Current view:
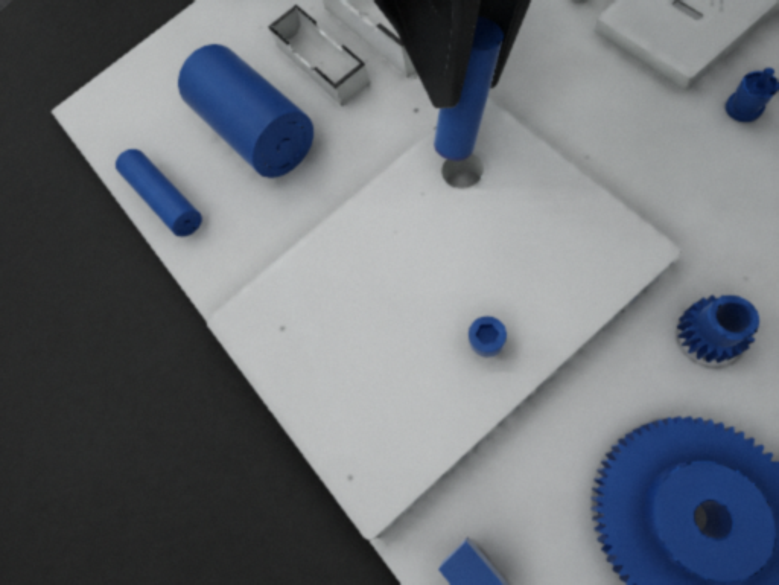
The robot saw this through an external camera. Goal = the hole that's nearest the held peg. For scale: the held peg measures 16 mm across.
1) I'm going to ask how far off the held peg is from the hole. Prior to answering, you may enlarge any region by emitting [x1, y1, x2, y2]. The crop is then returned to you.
[350, 20, 610, 280]
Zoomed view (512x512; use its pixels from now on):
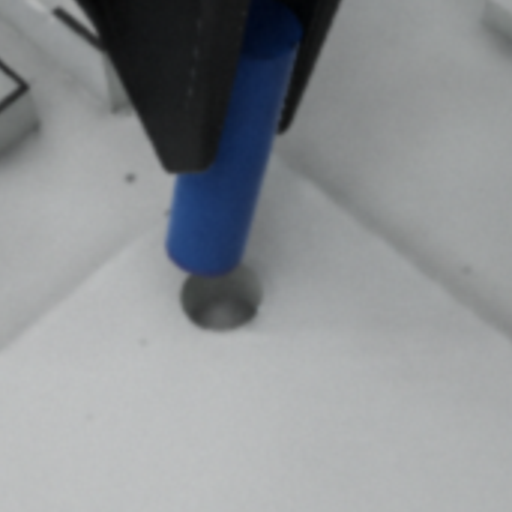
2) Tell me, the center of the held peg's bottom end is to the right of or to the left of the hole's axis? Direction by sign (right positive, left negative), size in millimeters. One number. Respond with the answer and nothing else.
-2.6
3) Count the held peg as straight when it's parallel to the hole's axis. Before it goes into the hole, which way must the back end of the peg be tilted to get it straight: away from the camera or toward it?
The back end must be tilted 8.5° toward the camera.
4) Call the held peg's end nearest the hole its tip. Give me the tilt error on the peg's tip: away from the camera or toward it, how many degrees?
Toward the camera, 8.5°
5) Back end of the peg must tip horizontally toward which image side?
Left
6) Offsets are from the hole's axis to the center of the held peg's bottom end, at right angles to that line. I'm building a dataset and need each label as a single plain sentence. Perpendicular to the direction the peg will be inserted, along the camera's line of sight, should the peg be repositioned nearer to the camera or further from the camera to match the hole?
It should be repositioned nearer to the camera.
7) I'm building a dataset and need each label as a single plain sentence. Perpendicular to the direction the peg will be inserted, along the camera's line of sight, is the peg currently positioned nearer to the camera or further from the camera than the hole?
It is positioned further from the camera.
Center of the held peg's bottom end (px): (204, 248)
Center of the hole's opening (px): (221, 294)
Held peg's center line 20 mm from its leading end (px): (221, 169)
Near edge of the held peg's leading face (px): (208, 279)
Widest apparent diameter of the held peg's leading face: 81 px
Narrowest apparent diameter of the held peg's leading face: 60 px
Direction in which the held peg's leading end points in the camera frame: [-0.04, 0.47, 0.88]
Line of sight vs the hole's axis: 31.9°
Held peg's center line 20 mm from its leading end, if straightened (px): (199, 183)
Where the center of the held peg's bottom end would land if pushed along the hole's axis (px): (207, 281)
